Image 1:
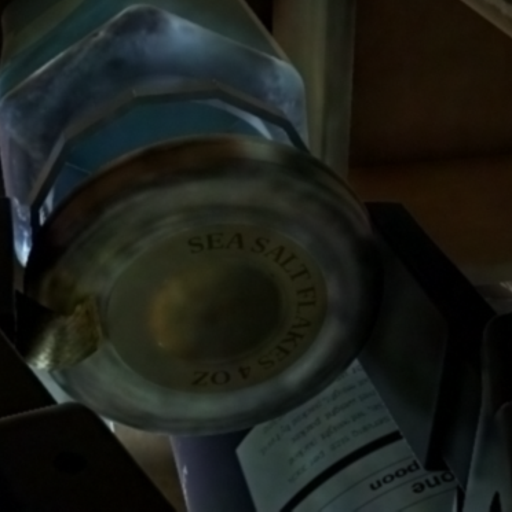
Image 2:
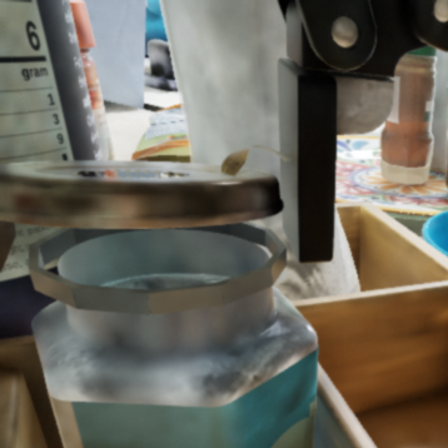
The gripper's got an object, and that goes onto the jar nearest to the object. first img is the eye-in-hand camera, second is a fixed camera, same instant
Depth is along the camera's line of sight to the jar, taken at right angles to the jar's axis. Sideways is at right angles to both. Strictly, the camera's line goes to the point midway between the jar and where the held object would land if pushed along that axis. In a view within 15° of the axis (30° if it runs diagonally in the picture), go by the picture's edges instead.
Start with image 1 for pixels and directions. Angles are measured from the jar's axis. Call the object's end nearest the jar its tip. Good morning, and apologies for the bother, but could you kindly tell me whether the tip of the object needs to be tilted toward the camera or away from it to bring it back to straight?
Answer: Away
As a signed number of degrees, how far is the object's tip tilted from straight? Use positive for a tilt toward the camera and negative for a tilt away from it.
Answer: +8°
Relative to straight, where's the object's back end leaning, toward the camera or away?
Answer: It's leaning away from the camera.
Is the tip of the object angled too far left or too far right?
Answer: Too far right
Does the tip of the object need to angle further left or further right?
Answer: Further left
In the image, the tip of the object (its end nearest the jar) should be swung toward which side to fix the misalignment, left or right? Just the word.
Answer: left
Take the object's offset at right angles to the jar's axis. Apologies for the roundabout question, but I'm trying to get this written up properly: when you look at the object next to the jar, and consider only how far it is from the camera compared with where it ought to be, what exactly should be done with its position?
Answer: Move it closer to the camera
